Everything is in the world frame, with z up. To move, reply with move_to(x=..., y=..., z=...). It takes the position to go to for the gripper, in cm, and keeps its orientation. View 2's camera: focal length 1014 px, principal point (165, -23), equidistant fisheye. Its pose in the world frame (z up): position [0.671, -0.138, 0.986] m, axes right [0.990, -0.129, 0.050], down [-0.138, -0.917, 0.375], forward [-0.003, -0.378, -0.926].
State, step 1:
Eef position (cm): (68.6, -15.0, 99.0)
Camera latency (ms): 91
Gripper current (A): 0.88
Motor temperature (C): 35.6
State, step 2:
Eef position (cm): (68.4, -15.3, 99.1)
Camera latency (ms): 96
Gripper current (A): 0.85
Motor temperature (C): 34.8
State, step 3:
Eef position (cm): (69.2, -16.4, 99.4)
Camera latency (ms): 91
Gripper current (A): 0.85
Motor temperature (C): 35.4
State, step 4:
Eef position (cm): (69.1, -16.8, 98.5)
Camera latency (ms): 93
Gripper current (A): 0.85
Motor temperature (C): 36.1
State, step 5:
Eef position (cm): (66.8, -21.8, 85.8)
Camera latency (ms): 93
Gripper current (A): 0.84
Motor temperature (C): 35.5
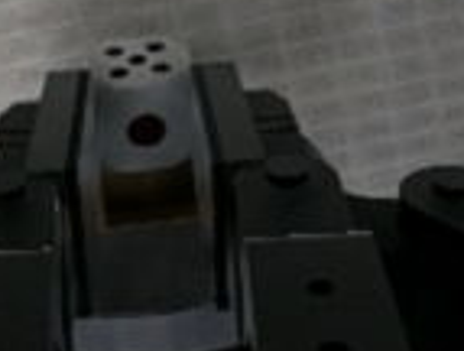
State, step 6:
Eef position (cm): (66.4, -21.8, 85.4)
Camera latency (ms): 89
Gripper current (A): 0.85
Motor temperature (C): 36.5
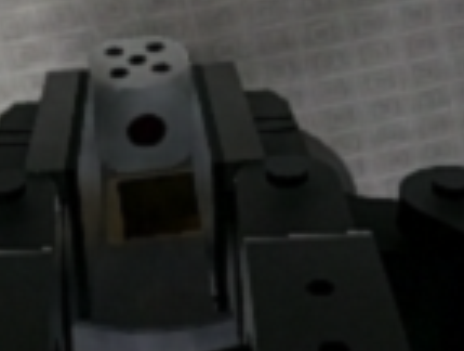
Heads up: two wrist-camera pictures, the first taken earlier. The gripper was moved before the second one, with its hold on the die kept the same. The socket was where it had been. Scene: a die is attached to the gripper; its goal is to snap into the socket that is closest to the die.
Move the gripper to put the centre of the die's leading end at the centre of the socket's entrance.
move_to(x=66.7, y=-23.3, z=85.1)
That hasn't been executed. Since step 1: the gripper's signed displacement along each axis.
(-2.2, -6.8, -13.6)
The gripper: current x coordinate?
66.4 cm
